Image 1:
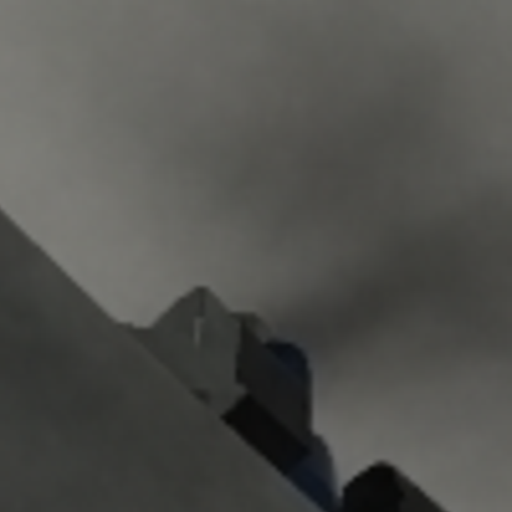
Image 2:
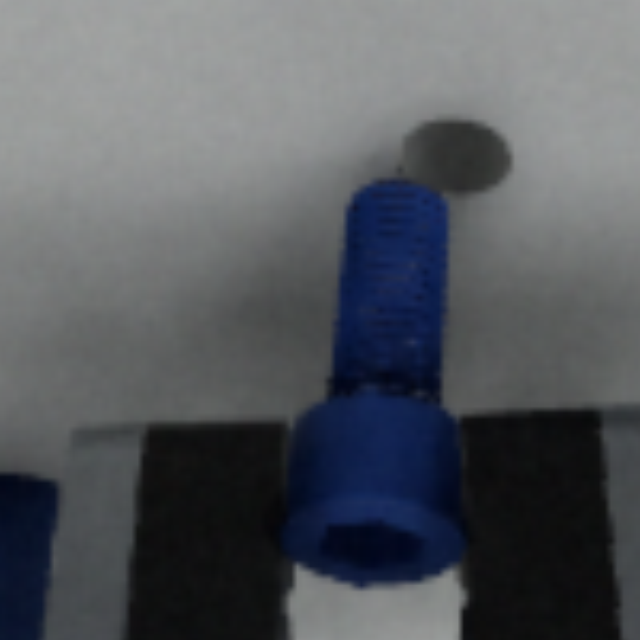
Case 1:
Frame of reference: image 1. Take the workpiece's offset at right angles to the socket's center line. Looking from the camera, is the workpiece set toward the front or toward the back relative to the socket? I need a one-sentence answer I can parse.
It is set toward the back.

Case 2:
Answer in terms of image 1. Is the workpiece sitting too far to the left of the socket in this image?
No

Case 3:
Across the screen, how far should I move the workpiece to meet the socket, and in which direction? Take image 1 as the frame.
5 mm to the left

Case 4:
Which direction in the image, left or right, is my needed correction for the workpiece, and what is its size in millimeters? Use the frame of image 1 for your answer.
Left, 5 mm
